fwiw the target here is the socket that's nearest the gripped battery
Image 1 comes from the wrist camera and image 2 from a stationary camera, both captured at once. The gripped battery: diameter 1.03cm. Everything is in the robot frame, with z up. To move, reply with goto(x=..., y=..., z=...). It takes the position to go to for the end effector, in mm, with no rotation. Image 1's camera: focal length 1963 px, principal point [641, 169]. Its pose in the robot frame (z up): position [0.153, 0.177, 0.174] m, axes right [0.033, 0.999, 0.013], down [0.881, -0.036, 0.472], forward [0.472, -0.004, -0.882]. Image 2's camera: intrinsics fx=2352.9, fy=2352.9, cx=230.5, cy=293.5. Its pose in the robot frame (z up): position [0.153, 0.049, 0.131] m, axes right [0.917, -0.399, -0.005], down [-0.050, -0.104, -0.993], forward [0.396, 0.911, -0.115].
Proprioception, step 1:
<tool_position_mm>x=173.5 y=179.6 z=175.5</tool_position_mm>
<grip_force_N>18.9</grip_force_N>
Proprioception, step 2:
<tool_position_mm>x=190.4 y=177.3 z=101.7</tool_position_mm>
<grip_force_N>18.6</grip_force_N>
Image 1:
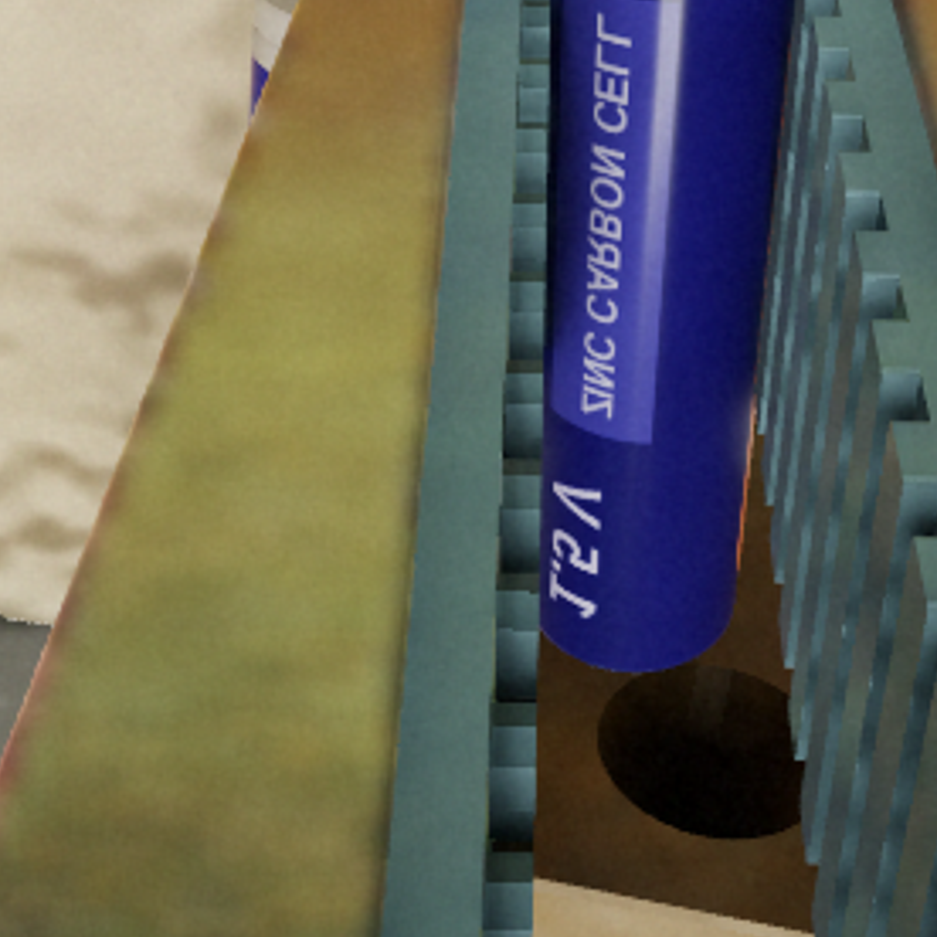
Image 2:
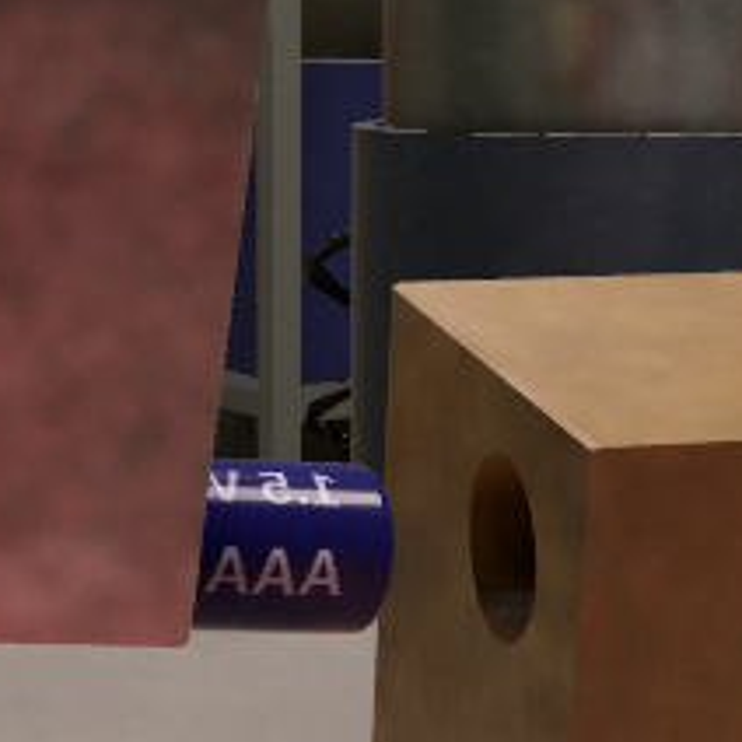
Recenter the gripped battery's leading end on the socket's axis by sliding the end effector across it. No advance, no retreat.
goto(x=191.5, y=183.3, z=99.8)
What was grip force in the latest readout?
18.6 N
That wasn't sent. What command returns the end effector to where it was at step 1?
goto(x=173.5, y=179.6, z=175.5)
